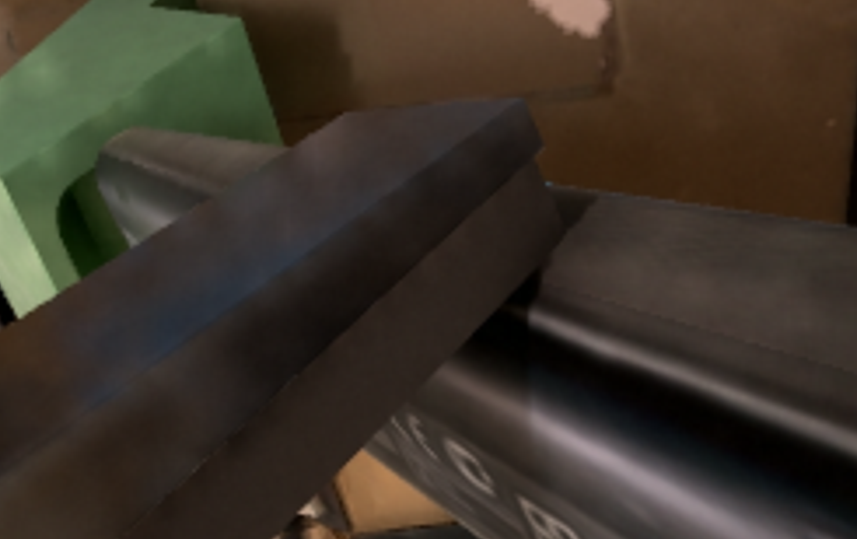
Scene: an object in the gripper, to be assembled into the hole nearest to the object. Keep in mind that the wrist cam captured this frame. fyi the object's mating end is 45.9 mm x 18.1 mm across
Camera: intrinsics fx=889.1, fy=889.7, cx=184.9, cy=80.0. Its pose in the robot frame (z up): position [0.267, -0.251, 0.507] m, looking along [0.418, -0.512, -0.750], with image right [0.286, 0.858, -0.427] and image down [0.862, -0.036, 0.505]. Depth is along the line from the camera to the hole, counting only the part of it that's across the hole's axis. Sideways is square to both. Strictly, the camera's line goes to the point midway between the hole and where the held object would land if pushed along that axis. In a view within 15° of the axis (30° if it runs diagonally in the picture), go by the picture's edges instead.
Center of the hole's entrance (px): (109, 256)
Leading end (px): (156, 219)
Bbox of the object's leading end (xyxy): [95, 126, 227, 311]
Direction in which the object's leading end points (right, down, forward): [-0.33, 0.01, 0.95]
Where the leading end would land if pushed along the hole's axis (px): (129, 208)
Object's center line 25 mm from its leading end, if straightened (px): (222, 248)
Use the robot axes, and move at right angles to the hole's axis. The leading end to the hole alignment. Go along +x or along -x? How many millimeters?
+x, 8.1 mm
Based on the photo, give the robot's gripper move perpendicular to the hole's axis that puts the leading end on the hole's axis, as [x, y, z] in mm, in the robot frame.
[8.1, -3.7, 9.4]
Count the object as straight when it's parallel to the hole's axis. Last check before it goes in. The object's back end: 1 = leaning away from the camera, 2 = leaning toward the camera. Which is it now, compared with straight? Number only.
2
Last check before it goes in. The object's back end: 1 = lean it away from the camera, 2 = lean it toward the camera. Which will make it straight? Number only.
1
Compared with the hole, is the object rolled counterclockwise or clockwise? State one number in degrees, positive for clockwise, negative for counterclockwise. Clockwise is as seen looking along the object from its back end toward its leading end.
0
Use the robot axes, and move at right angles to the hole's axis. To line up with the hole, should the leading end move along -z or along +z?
+z
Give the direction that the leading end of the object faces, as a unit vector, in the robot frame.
[0.31, -0.76, -0.57]
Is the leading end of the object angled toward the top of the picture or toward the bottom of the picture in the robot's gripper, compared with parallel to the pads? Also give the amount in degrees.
Down, 2°
